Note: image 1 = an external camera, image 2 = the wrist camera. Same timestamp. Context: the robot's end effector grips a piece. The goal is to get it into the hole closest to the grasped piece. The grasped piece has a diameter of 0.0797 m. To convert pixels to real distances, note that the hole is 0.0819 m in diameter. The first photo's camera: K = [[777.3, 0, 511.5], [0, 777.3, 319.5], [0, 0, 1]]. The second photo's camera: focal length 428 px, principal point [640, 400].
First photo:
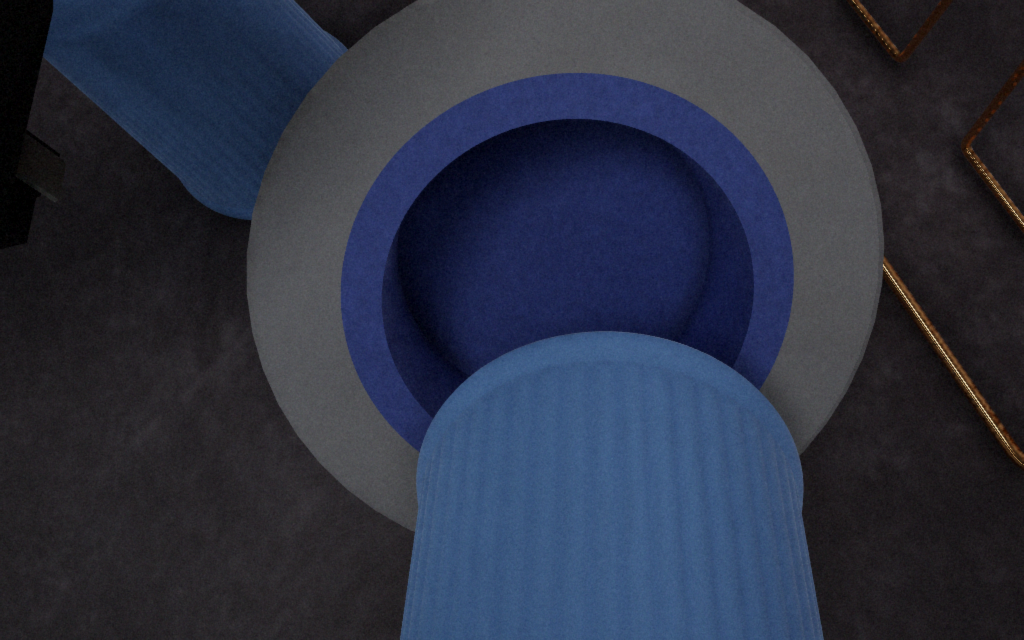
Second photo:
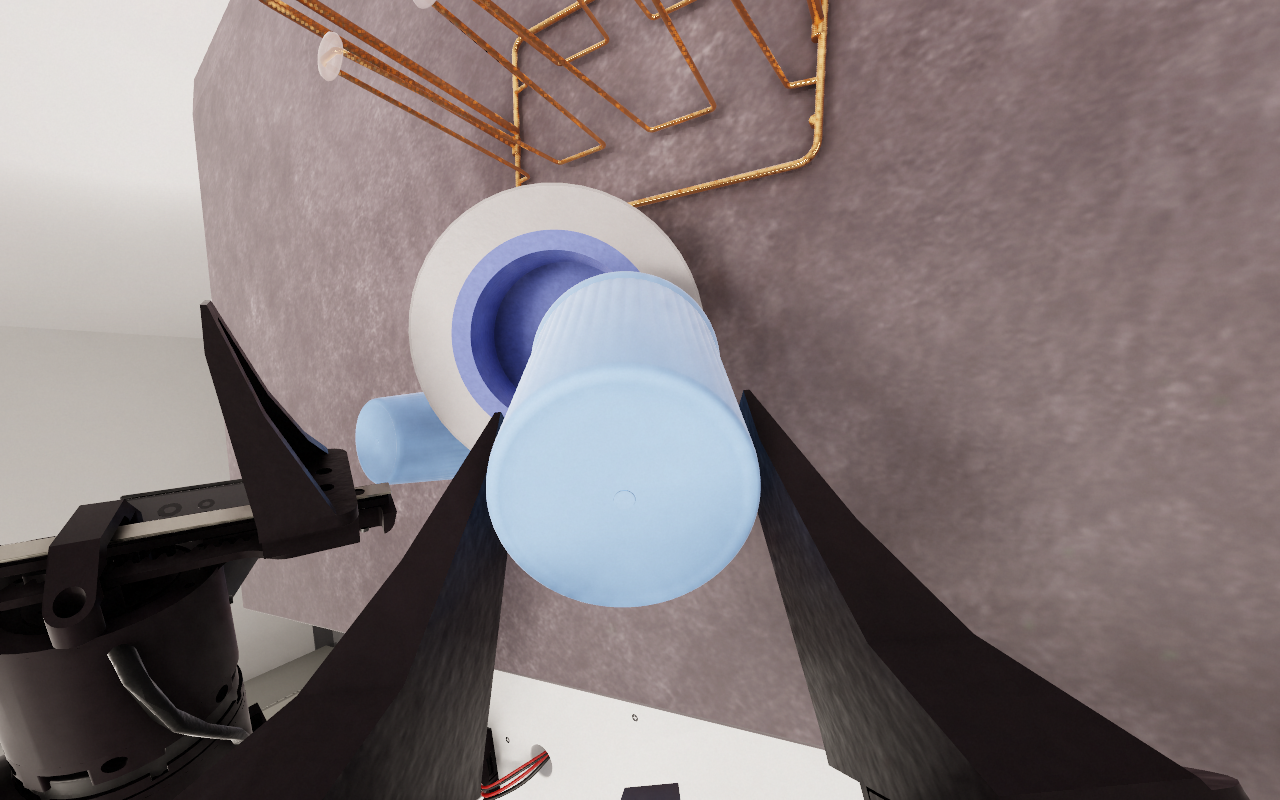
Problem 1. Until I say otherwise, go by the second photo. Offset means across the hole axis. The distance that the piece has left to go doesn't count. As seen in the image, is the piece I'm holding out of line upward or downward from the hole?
downward
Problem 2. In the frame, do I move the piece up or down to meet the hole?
up
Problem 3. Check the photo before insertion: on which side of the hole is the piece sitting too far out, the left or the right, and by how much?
The right, 32.3 mm
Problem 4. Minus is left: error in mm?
32.3 mm
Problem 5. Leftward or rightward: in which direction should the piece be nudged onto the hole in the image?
Leftward
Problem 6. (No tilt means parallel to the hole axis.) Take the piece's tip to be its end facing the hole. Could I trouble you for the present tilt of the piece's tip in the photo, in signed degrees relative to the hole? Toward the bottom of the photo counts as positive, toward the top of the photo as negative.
-9°
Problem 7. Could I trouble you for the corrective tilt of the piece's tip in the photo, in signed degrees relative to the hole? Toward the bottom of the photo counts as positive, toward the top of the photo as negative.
+9°
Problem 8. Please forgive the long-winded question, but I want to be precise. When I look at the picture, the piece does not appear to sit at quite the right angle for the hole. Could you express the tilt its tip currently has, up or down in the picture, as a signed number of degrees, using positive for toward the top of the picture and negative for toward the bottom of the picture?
+9°
